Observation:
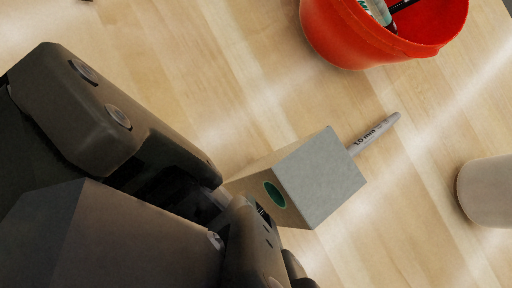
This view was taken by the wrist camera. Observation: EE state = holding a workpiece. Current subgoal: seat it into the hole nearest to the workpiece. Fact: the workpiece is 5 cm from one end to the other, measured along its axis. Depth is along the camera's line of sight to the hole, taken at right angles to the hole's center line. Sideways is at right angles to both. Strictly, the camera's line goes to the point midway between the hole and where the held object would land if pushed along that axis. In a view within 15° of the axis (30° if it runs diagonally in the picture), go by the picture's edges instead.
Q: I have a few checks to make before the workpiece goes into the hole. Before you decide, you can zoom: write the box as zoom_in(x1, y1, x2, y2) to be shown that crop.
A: zoom_in(220, 140, 320, 240)
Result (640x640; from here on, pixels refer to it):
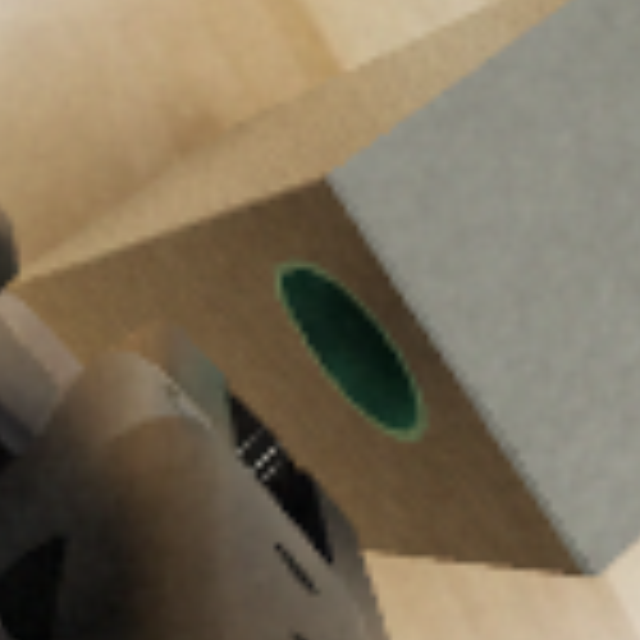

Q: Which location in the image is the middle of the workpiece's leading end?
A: (244, 431)

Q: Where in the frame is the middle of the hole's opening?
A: (347, 347)

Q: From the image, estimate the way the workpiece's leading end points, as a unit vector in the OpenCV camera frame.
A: [0.70, -0.61, 0.38]

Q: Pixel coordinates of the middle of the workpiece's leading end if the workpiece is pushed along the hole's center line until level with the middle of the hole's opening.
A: (350, 350)

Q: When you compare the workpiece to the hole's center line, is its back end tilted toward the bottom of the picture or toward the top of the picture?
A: down

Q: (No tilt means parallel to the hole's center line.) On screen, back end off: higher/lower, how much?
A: Lower, 7°
